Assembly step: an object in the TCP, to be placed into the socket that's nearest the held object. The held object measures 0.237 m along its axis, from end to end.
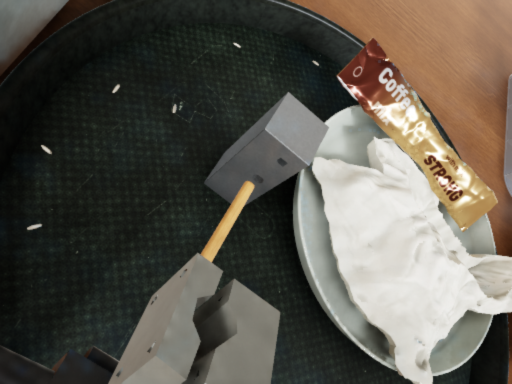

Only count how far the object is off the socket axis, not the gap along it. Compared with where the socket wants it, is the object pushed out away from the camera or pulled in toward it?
Pulled in
